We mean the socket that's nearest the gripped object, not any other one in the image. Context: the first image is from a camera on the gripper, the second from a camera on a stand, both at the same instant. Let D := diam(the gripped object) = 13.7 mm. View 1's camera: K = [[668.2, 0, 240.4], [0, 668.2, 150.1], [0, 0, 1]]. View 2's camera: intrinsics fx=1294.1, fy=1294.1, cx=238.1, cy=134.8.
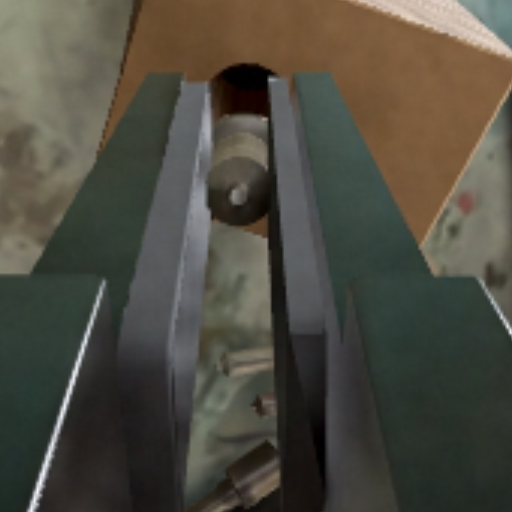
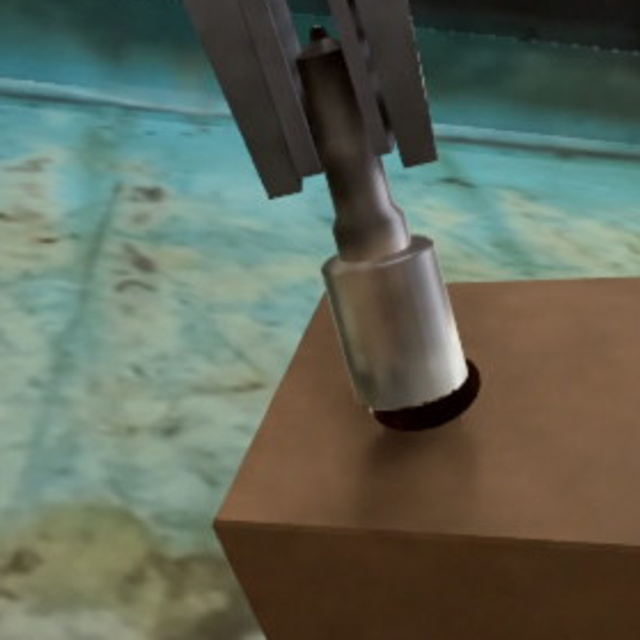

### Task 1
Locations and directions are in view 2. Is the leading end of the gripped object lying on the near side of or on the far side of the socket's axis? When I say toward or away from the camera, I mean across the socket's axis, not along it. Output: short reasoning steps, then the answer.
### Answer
View 2: leading end at (411, 387), socket at (423, 389)
View 1: leading end at (243, 154), socket at (246, 105)
Let g be the gap along the axis, d the offset away from view 2's camera, and s the offset to the right in view 2
s ≈ -1.3 mm
In view 2 it looks 0.7 mm out along the axis: 0.77 g + 0.64 d = 0.7
In view 1 it looks 7.8 mm out along the axis: 0.37 g - 0.91 d - 0.21 s = 7.8
Solving: g = 5.8 mm, d = -5.9 mm
Answer: Near side
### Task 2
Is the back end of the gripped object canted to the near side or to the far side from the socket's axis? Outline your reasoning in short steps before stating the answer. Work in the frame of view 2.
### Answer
If it were straight, the gripped object would be seen about 51° from end-on
It's seen about 71° from end-on
Its back end leans 71 - 51 = 20° to the far side, so its leading end points to the near side
Answer: Far side
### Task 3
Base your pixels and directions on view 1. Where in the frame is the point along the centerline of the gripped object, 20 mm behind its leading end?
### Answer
(241, 167)
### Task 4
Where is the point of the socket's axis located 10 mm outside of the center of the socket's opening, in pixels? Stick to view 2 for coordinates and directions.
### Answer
(402, 329)
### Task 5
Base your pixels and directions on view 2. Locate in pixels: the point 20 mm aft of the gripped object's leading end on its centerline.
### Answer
(370, 230)
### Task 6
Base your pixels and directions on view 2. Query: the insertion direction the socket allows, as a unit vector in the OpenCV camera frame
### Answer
[0.33, 0.83, 0.45]
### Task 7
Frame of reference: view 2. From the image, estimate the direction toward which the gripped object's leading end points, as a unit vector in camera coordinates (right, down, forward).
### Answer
[0.26, 0.96, 0.12]
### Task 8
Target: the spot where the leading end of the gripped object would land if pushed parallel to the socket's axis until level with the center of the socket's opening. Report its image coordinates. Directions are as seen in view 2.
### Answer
(424, 423)
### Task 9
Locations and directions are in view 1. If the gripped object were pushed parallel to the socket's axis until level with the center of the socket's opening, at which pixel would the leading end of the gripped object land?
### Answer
(244, 139)
